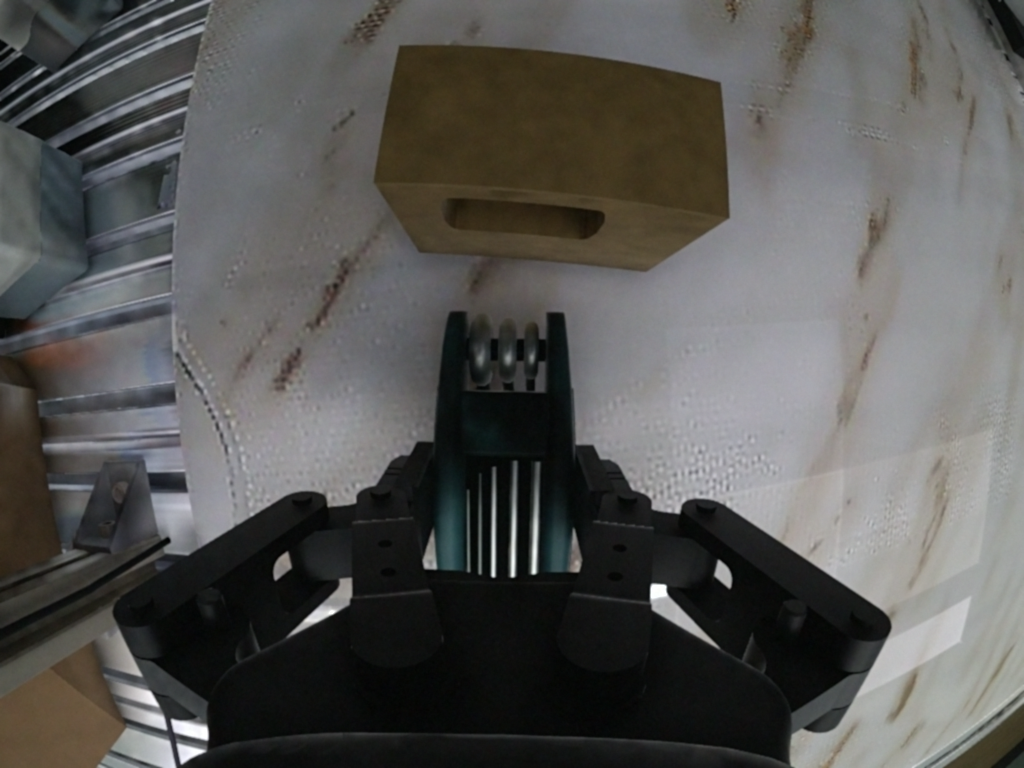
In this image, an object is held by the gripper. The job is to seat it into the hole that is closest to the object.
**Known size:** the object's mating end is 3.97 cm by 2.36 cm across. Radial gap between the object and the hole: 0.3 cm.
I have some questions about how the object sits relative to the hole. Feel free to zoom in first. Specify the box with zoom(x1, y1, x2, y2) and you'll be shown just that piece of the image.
zoom(340, 140, 930, 730)
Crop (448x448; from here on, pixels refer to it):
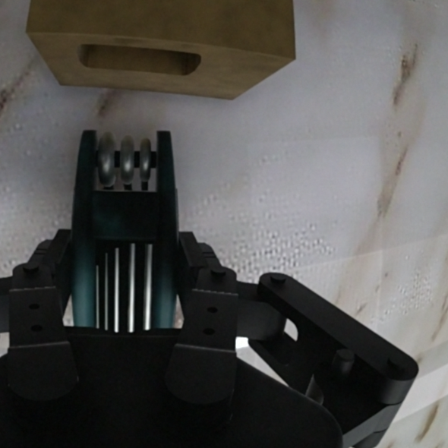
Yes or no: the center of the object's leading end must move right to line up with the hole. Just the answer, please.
yes
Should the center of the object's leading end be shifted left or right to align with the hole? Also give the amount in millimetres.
right, 2.4 mm
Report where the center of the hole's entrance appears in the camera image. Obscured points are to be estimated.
[138, 60]
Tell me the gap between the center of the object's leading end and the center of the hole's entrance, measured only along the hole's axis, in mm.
25.9 mm
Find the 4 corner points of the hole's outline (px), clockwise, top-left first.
[73, 43], [206, 54], [190, 76], [81, 67]
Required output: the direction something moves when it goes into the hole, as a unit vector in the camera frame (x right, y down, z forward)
[0.07, -1.00, -0.02]
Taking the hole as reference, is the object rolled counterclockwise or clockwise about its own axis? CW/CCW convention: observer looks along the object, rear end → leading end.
counterclockwise
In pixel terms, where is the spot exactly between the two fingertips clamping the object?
[125, 256]
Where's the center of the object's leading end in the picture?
[126, 130]
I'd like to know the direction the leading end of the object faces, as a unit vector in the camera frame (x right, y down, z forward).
[0.02, -1.00, -0.03]
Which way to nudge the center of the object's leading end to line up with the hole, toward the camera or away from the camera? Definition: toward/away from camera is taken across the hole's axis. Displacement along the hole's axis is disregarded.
toward
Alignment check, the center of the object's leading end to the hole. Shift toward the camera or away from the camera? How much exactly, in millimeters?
toward, 9.3 mm
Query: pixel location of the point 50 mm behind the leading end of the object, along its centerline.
[124, 256]
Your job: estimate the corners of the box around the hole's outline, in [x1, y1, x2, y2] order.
[73, 43, 206, 76]
